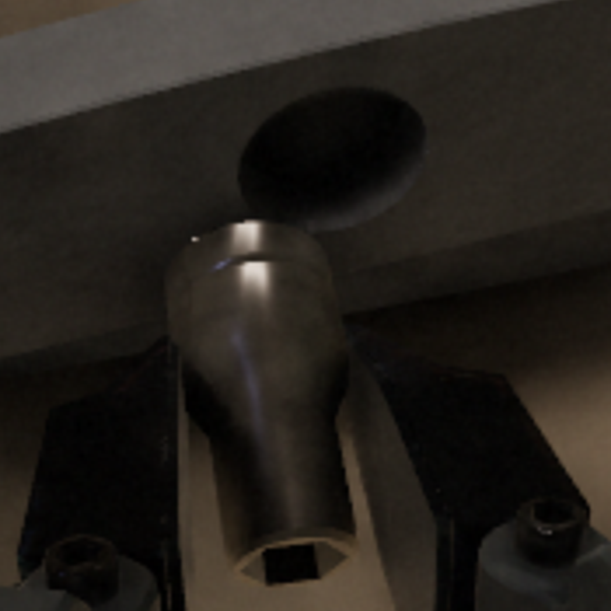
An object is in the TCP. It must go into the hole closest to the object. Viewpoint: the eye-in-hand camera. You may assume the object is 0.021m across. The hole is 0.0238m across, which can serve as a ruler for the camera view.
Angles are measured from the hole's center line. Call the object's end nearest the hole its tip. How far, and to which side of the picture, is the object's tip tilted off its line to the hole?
3° to the right

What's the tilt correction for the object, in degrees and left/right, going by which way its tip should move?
3° left

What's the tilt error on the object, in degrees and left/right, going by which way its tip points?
3° right

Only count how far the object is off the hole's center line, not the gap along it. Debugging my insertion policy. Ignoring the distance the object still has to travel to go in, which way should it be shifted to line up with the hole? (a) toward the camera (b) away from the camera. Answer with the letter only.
a

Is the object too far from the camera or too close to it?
Too far from the camera, by 12.0 mm.

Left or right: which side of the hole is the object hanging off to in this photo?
left

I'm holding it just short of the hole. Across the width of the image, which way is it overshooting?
To the left.
